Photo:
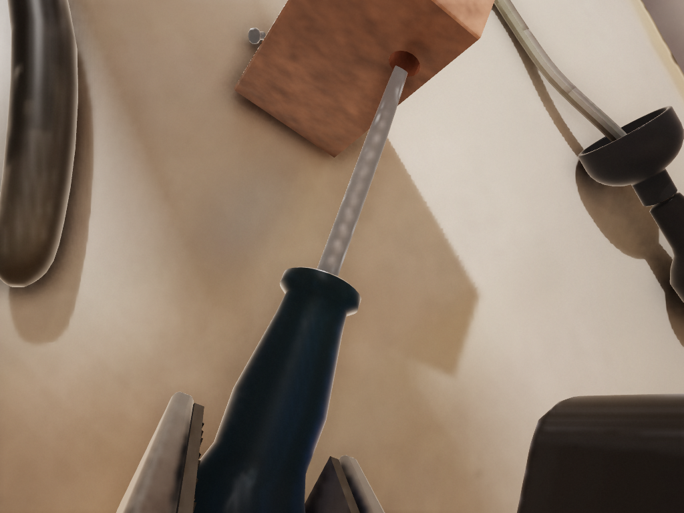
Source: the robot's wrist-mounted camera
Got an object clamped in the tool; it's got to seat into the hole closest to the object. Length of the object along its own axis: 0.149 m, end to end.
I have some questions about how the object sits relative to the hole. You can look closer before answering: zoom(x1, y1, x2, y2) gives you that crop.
zoom(330, 10, 490, 170)
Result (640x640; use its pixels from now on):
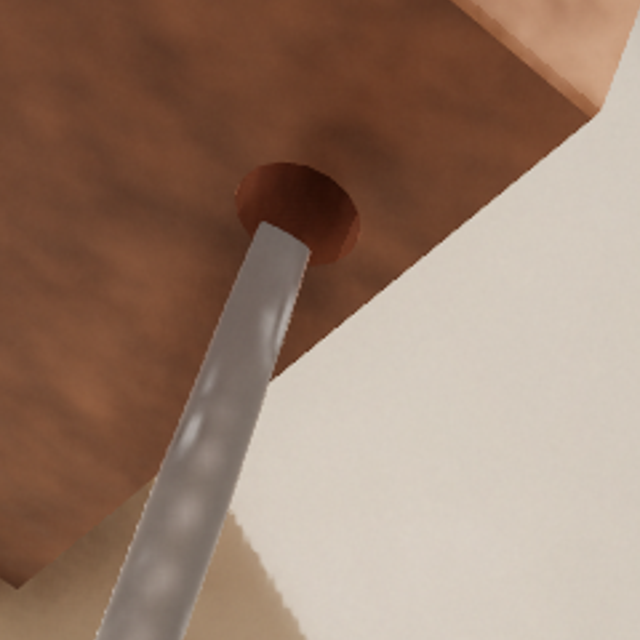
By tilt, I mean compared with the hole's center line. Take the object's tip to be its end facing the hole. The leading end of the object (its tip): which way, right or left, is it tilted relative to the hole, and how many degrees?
Left, 3°
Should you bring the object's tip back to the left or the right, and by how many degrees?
The right, 3°
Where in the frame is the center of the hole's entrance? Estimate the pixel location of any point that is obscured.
(297, 215)
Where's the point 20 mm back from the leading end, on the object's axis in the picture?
(202, 465)
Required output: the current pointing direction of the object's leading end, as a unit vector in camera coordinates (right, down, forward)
[0.31, -0.87, 0.39]
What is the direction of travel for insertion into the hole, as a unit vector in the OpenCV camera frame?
[0.36, -0.84, 0.40]
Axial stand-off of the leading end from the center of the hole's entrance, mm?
2.2 mm
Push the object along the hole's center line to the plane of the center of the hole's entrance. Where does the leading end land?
(295, 214)
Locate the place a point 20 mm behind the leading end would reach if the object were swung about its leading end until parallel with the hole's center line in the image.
(187, 457)
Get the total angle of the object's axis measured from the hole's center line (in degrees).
3
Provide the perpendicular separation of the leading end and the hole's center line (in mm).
0.1
